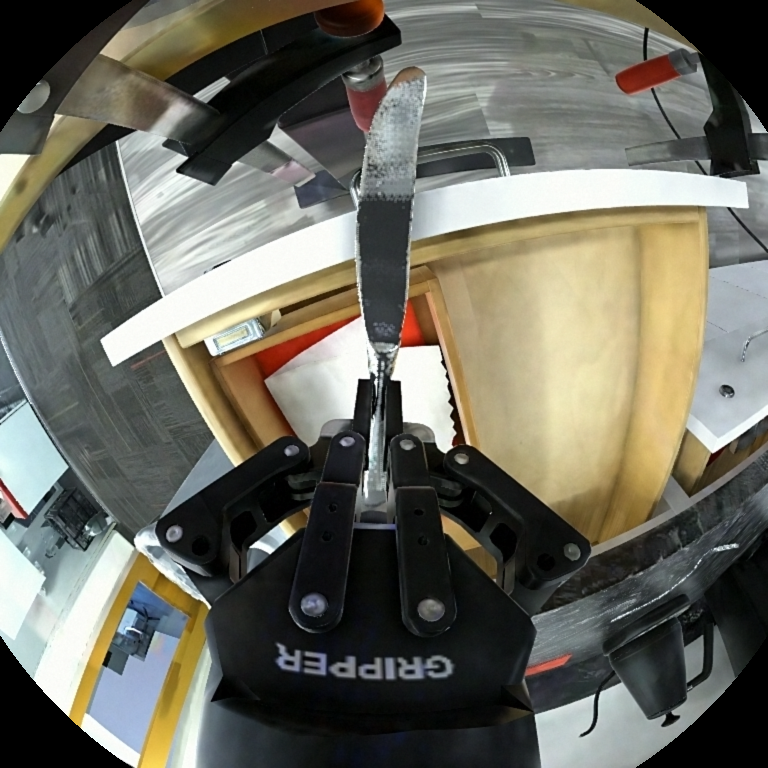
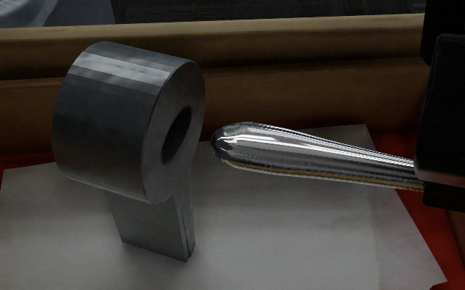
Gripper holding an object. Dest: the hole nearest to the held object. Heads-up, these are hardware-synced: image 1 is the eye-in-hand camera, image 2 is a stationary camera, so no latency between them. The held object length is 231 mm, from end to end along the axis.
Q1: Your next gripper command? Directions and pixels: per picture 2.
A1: Swing the object's back end 3° down in the image and 4° farther from the camera, pivoting on its leading end. Shift the object 4 mm closer to the camera. Then push it straight in.
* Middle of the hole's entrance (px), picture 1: [376, 519]
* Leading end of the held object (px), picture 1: [371, 505]
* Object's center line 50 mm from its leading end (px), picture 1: [374, 453]
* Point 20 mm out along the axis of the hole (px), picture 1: [377, 501]
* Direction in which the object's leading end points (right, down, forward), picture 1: [-0.07, 0.84, 0.55]
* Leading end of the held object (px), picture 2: [211, 138]
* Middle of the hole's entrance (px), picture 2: [177, 133]
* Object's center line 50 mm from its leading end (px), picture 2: [342, 164]
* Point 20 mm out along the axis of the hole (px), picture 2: [226, 146]
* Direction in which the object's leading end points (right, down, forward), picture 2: [-0.93, -0.19, 0.32]
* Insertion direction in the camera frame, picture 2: [-0.94, -0.25, 0.25]
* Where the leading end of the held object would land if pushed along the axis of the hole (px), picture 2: [182, 130]
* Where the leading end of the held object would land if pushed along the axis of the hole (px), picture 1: [370, 516]
